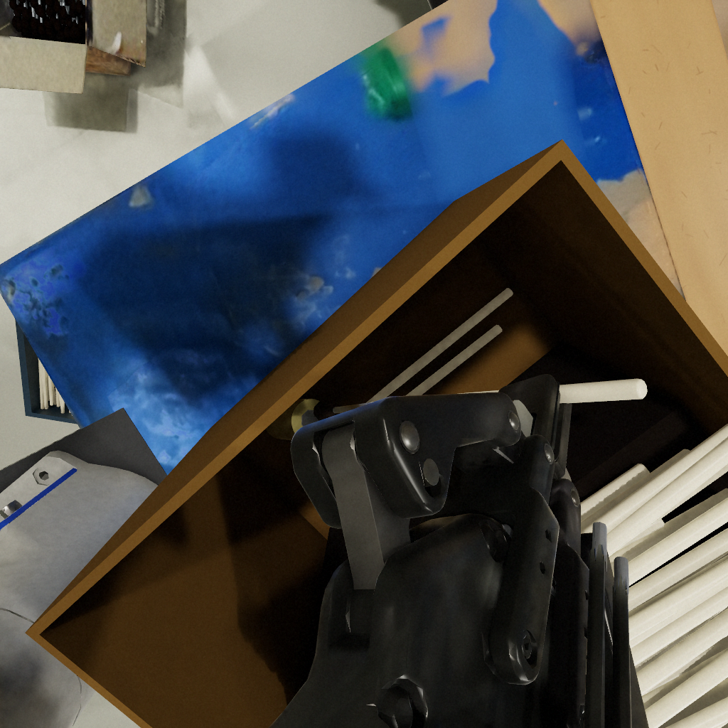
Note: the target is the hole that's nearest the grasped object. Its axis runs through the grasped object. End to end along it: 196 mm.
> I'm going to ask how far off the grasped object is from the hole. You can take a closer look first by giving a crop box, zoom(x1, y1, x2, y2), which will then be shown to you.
zoom(270, 350, 370, 450)
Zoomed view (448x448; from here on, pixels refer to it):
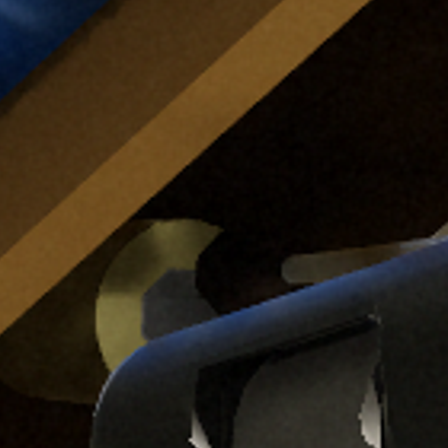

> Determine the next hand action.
Swing the grasped object's back end 2 deg toward the bottom of the picture and 3 deg nearer to the camera, pivoting on its leading end. Shift the grasped object 5.9 mm toward the bottom of the picture and 4.3 mm further from the camera. Then push it straight in.

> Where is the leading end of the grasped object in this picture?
[217, 275]

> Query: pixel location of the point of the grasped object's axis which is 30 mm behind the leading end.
[335, 267]

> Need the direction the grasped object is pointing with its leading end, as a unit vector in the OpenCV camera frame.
[-0.58, 0.11, 0.81]

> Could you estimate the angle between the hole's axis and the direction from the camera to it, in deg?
26 deg

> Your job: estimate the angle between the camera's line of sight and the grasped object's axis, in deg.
30 deg

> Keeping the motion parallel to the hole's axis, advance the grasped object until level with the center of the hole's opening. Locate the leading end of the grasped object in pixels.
[159, 275]

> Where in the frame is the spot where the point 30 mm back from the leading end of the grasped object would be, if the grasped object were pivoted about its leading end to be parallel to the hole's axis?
[322, 275]
